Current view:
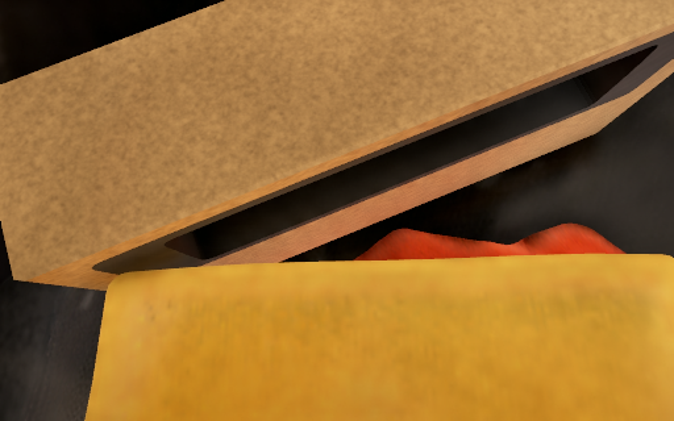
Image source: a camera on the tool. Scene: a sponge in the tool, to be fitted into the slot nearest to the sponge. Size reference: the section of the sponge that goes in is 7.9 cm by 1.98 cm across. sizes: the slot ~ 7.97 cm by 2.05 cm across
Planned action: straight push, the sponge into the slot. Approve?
No. Swing the sponge's back end 19° to the right and 14° further from the camera, pivoting on its leading end. Shift the sponge 11.5 mm to the right and 3.0 mm further from the camera. Then guide it straight in.

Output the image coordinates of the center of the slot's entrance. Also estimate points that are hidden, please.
(410, 163)

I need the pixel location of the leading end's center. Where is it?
(380, 274)

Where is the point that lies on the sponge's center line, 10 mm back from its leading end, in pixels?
(383, 341)

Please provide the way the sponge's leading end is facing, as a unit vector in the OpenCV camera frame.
[0.00, -0.92, 0.40]

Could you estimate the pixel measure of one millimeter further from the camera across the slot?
1.6

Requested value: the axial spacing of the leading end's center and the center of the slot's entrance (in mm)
15.2

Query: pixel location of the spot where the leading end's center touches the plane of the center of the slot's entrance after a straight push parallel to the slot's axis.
(344, 188)
